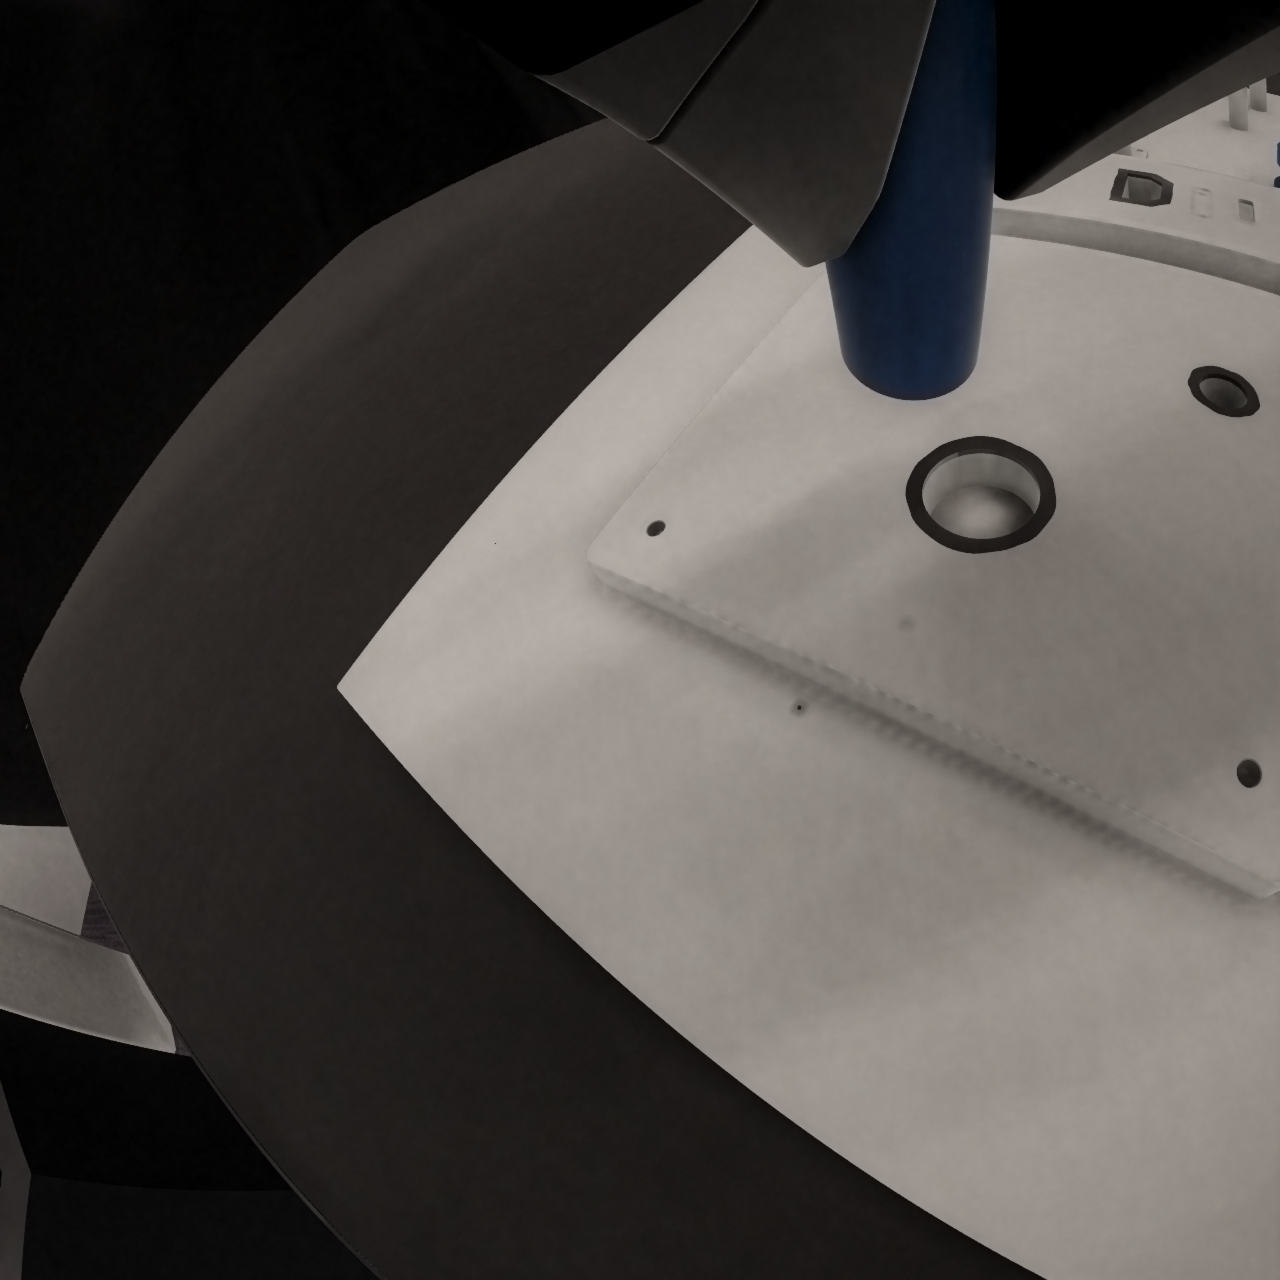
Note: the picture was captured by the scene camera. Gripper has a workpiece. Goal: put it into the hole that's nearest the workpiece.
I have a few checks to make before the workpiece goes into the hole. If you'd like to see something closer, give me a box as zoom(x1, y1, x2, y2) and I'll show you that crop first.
zoom(660, 0, 1240, 580)
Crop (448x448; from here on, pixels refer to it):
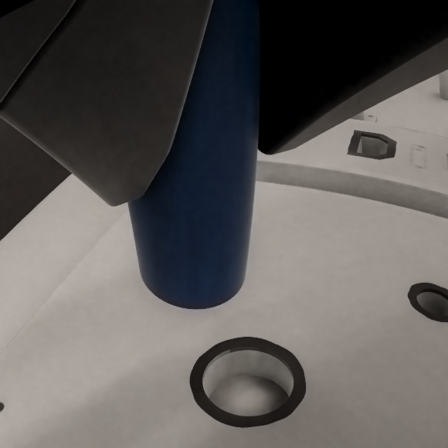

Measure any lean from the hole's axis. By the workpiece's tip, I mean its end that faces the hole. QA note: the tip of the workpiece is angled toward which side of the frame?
Left

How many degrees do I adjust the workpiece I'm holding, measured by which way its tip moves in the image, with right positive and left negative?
7°

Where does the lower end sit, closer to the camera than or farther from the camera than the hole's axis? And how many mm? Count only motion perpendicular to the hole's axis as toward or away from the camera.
Farther, 0.4 mm

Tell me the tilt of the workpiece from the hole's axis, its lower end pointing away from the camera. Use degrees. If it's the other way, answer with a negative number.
18

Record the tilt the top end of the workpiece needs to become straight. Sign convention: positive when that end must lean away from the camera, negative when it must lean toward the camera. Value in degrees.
18°
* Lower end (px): (192, 267)
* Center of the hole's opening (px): (248, 379)
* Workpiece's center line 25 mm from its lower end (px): (184, 136)
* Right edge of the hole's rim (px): (293, 377)
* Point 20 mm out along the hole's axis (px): (240, 291)
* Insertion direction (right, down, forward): [0.42, 0.51, 0.75]
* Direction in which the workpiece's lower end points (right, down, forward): [0.35, 0.23, 0.91]
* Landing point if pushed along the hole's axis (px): (211, 380)
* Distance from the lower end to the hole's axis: 6.8 mm
